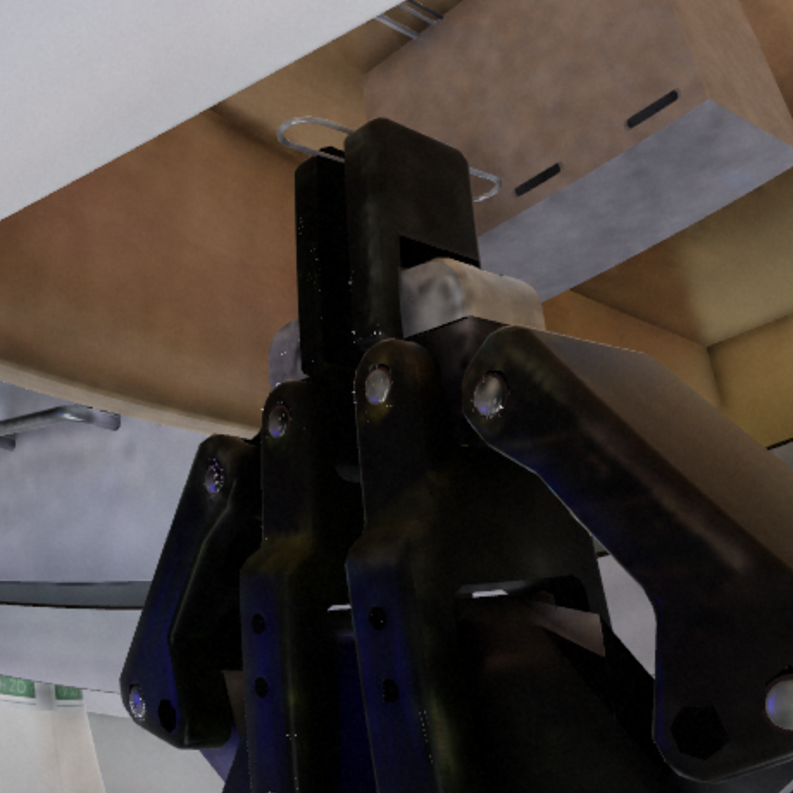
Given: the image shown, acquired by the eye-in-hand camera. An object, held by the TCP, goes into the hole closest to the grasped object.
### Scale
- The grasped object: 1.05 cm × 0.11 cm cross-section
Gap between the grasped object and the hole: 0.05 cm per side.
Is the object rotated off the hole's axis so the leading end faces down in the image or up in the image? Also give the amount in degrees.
Up, 2°

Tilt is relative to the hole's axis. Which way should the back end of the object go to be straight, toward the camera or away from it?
Away from the camera, by 2°.

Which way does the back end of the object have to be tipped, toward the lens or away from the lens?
Away from the lens

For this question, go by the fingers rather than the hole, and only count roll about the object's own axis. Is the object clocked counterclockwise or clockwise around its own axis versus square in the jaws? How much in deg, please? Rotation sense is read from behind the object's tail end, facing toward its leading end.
Counterclockwise, 2°
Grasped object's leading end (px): (492, 194)
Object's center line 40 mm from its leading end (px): (325, 142)
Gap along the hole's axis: 9.9 mm
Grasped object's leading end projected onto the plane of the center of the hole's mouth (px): (527, 206)
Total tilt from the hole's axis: 3°
